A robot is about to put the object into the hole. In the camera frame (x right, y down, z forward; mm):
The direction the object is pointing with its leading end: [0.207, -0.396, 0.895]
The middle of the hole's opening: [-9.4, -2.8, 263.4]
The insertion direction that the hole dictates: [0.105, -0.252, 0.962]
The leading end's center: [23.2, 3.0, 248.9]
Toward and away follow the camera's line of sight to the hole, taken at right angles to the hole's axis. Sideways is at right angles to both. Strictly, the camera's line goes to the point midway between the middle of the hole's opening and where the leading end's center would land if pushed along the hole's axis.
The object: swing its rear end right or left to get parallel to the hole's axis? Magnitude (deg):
right, 3 deg

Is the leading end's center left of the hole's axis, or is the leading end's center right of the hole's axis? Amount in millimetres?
right, 33.2 mm

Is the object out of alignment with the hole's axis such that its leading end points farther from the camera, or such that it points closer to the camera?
closer
